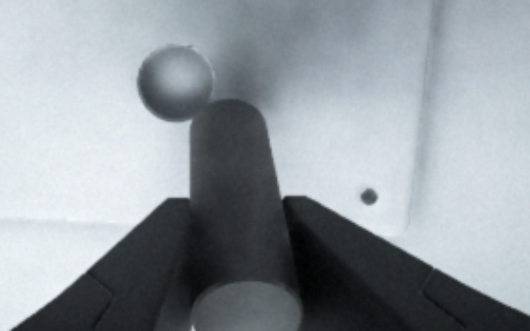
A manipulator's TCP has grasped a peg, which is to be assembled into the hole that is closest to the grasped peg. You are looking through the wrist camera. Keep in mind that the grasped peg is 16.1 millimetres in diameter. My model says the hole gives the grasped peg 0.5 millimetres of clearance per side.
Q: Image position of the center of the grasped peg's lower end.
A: (227, 131)
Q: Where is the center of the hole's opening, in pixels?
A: (176, 83)
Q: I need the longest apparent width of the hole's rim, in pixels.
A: 78
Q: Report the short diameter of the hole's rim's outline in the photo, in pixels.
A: 76
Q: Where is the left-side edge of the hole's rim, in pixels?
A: (137, 83)
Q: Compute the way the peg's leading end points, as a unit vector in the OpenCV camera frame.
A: [0.01, -0.56, 0.83]
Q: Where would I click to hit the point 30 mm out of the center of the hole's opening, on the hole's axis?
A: (175, 92)
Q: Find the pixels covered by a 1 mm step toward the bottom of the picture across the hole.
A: 4.5
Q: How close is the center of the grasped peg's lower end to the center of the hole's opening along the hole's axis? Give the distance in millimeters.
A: Unclear when looking along the axis: probably 1 to 16 mm. A look from the side would help.
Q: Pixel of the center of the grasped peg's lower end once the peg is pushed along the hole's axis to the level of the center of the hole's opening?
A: (224, 125)
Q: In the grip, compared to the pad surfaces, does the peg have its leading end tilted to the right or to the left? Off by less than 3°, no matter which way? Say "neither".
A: neither
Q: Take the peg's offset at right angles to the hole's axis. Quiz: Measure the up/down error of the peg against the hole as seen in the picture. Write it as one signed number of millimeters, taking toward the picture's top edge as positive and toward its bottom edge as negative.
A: -9.4 mm
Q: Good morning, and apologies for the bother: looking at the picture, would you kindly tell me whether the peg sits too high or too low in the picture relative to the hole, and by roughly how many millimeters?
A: Too low, by 9.4 mm
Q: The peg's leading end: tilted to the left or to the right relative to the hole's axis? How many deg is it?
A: 0°
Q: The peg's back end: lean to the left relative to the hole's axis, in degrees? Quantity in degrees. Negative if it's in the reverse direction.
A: 0
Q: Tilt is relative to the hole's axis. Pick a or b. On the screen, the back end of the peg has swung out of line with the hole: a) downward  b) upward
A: a
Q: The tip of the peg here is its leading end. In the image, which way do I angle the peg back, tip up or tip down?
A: Tip down
